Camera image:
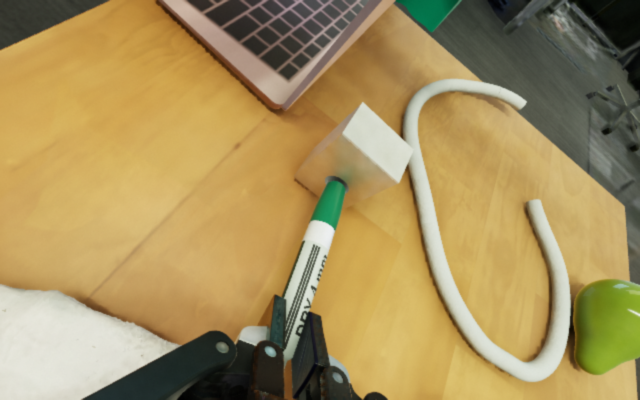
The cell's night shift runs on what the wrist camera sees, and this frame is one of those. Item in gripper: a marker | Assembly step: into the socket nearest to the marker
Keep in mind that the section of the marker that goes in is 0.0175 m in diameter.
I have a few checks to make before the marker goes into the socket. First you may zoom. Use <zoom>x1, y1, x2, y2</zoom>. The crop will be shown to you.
<zoom>260, 150, 400, 290</zoom>
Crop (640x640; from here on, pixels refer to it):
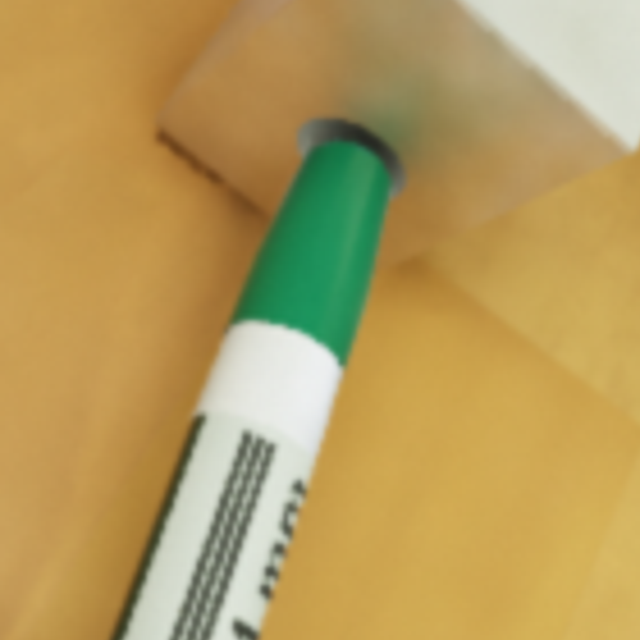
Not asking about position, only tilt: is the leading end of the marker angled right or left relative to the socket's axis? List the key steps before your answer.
Leading end at (350, 164)
50 mm back along its center line: (240, 455)
If it were straight, that would be at (193, 432)
The difference has a component of 52.5 px right
At about 7.5 px/mm, that's 52.5 / 7.5 = 7.0 mm
Its tail end leans asin(7.0 / 50) = 8° that way, so its leading end points left
Answer: Left
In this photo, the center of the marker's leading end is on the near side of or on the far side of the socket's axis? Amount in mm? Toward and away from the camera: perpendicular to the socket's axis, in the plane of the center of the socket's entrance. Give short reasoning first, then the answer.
Leading end at (350, 164), socket at (350, 160)
Gap along the axis ≈ 1.7 mm
Pushed straight in, it lands at (355, 156)
Its miss has a component of 6.3 px to the near side
Scale that way ≈ 3.68 px/mm
Offset = 6.3 / 3.68 = 1.7 mm
Answer: 1.7 mm to the near side
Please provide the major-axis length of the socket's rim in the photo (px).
120
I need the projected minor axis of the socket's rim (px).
67
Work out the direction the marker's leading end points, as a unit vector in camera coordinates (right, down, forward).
[0.32, -0.80, 0.50]
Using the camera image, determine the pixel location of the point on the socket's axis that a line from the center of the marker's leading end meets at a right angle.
(346, 168)
